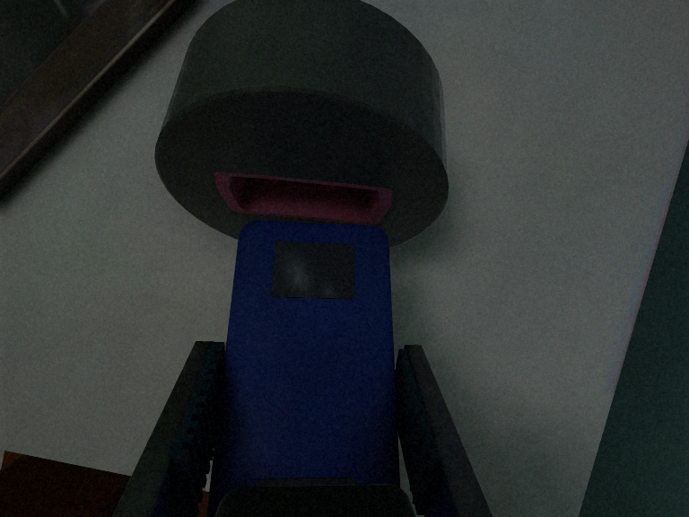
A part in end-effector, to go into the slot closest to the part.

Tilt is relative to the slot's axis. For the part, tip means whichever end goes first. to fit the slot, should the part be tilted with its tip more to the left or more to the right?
right
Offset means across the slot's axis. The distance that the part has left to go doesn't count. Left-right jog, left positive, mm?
5 mm
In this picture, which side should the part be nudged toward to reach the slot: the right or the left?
It should be nudged toward the left.
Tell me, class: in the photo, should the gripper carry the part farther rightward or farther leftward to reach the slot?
It should carry it farther leftward.
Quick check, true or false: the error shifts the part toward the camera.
False
